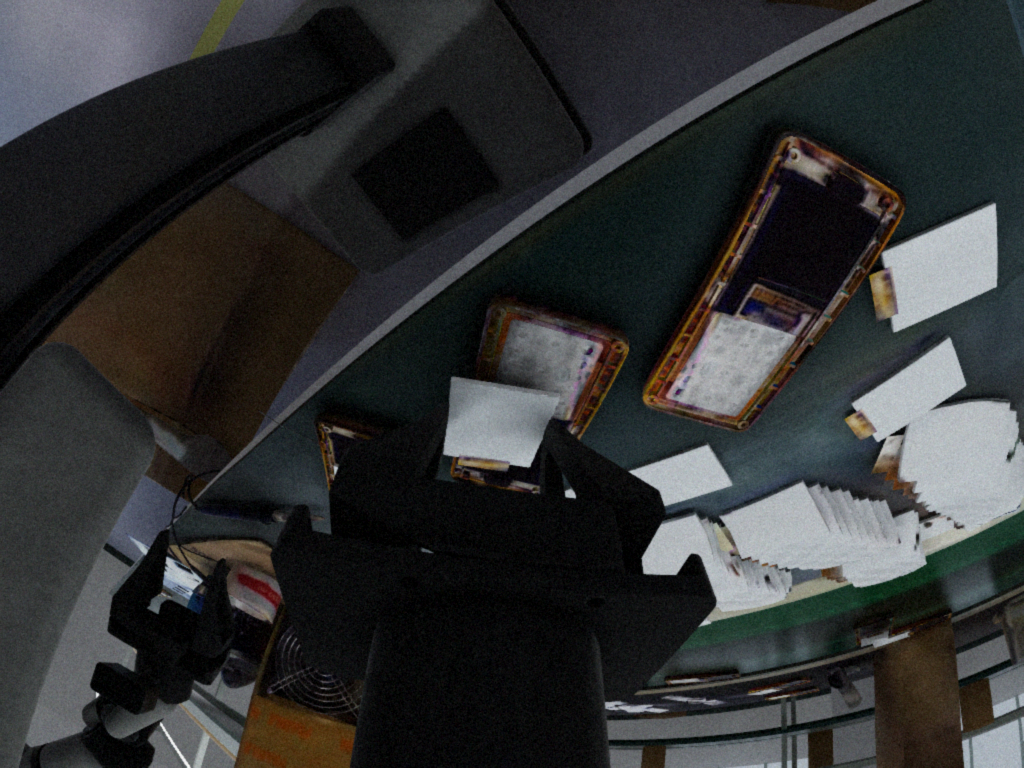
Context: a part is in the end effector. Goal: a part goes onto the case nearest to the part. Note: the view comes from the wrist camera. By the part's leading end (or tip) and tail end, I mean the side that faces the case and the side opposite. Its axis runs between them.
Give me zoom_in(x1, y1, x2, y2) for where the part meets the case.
zoom_in(290, 90, 700, 500)
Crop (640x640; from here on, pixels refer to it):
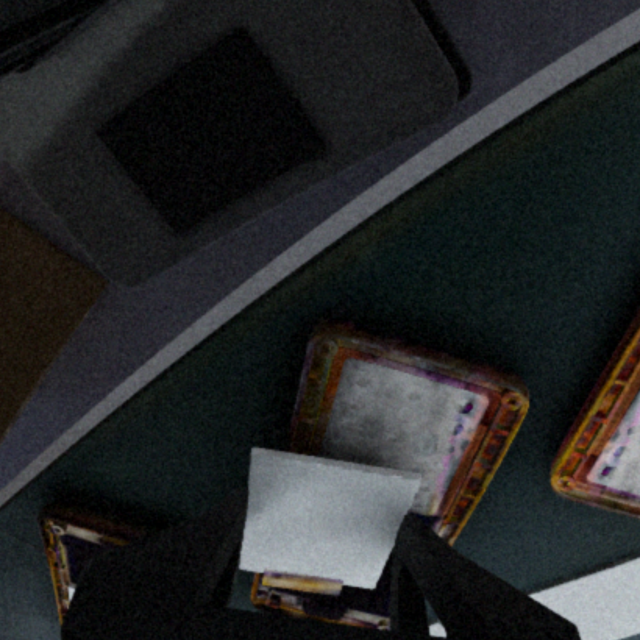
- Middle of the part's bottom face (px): [321, 523]
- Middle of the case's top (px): [363, 521]
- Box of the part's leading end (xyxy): [240, 445, 422, 582]
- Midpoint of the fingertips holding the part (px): [323, 520]
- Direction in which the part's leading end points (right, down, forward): [0.07, -0.79, 0.61]
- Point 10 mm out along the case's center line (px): [359, 548]
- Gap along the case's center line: 9.3 mm
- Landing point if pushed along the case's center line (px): [326, 497]

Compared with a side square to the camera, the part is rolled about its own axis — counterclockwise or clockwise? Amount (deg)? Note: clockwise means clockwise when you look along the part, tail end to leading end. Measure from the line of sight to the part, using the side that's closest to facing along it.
Clockwise, 5°

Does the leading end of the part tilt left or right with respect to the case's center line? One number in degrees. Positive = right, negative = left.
-5

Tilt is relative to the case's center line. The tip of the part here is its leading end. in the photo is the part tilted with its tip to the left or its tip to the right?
left

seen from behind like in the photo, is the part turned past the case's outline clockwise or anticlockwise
anticlockwise

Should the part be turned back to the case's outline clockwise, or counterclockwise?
clockwise

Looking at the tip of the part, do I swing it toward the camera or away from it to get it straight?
Away

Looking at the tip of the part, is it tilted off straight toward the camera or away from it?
Toward

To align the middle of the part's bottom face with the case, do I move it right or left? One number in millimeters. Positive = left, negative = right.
-11.5

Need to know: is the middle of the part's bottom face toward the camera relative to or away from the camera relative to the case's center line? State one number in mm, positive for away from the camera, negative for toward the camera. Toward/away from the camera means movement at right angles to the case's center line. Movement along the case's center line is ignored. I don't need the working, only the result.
-6.8

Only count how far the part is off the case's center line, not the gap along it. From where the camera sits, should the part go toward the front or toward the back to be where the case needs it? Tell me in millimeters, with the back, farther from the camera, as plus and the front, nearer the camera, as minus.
+6.8 mm
